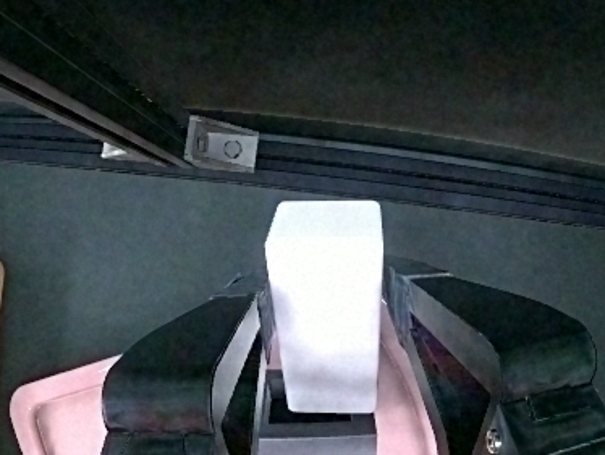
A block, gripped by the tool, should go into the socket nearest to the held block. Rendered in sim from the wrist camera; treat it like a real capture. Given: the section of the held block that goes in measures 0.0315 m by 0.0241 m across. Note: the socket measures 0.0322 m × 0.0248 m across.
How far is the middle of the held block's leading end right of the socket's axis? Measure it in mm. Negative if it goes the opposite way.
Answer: 9.8

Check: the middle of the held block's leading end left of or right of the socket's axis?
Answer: Right

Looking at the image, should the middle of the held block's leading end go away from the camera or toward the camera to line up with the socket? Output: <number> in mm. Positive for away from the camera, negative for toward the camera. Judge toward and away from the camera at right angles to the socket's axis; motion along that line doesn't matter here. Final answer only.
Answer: -0.1

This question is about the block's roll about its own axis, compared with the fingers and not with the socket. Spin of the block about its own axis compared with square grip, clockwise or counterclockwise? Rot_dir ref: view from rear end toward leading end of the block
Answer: Clockwise

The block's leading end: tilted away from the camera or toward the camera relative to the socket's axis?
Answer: Away

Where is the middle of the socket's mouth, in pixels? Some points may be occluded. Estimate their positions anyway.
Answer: (308, 399)

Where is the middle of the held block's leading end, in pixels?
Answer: (333, 389)

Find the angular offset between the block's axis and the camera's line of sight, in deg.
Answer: 40

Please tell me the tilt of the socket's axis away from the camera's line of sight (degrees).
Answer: 46

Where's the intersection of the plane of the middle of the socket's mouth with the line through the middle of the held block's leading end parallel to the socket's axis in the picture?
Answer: (334, 397)

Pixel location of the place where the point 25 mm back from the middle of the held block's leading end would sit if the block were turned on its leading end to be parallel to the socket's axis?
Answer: (332, 335)
